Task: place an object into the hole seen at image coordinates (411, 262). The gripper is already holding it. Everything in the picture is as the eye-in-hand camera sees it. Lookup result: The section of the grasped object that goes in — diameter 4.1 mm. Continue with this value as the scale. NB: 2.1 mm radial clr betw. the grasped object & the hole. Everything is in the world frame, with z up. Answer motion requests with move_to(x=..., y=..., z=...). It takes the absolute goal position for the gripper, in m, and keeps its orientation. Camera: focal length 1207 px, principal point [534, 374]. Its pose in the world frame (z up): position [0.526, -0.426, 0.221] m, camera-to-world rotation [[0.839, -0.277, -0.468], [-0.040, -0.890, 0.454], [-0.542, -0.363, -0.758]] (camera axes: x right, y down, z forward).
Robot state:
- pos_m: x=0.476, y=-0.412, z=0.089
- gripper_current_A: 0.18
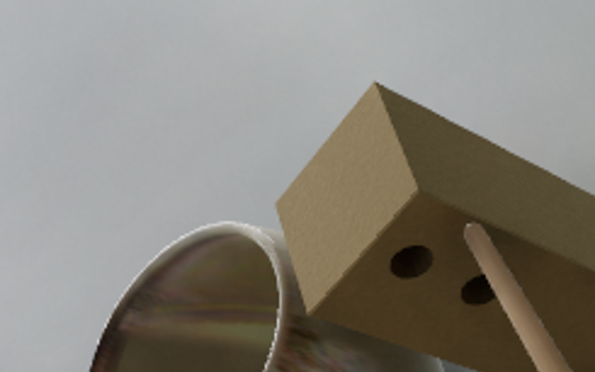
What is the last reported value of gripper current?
0.18 A
